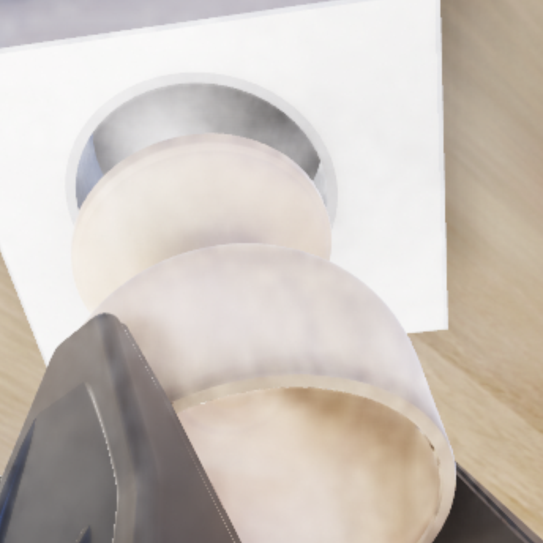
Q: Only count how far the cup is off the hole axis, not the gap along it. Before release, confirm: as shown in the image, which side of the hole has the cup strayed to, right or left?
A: Right
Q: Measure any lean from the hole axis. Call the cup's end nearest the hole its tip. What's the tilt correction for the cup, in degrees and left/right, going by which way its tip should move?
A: 10.5° right
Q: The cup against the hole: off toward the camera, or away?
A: toward the camera
